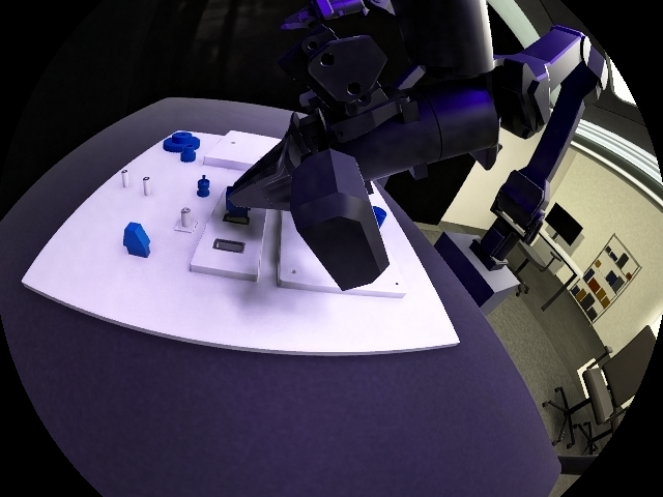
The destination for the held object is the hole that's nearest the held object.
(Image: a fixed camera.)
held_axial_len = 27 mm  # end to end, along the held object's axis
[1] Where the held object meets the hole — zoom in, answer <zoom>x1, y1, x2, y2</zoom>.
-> <zoom>180, 170, 290, 280</zoom>
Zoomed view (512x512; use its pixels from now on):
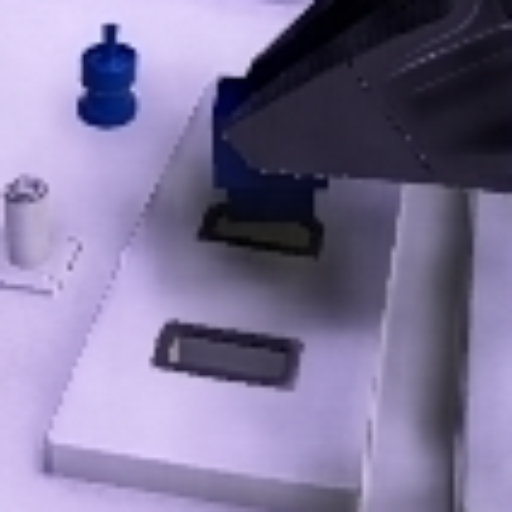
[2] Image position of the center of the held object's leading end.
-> (272, 209)
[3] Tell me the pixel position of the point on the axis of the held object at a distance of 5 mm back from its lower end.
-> (272, 189)
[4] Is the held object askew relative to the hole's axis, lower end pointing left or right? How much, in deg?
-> 5 deg right
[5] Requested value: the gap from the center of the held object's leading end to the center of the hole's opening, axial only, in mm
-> 2.5
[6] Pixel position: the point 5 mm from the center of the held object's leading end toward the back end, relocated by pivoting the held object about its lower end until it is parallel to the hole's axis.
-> (275, 187)
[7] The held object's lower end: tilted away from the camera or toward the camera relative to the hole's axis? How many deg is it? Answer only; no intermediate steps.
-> 9 deg away
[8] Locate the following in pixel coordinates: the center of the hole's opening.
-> (263, 225)
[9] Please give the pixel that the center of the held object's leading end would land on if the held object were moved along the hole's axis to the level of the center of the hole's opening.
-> (271, 219)
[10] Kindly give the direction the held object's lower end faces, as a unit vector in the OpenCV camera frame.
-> [-0.28, 0.63, 0.73]
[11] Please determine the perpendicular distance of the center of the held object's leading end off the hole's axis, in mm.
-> 2.6
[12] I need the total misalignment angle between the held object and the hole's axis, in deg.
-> 10
